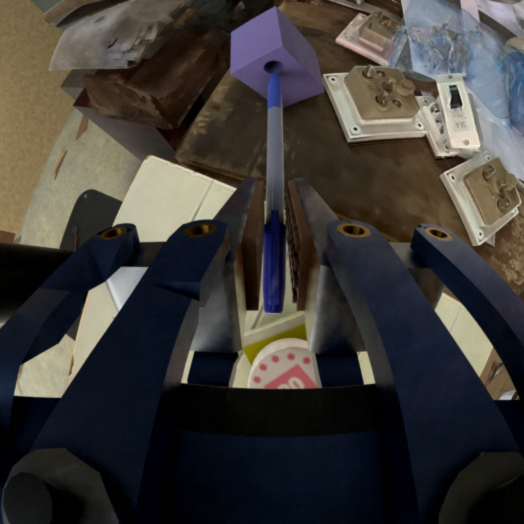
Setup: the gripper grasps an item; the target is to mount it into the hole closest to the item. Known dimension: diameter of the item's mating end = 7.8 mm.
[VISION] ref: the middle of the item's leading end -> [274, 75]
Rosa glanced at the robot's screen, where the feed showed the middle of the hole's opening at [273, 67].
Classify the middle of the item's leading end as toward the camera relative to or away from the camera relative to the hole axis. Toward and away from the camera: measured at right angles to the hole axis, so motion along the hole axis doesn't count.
Away

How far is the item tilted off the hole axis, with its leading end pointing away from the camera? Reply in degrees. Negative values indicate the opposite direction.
12

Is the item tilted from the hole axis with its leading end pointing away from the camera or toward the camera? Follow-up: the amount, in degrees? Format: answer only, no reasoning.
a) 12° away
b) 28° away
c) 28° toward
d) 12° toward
a

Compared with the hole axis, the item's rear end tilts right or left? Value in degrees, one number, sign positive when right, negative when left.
-3

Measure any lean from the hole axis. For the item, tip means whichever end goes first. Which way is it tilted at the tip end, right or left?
right
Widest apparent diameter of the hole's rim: 20 px
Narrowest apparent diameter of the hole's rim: 13 px
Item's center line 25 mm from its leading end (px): [274, 98]
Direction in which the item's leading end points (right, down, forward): [0.02, -0.97, 0.24]
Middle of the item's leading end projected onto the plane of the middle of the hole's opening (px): [274, 71]
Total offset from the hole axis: 4 mm
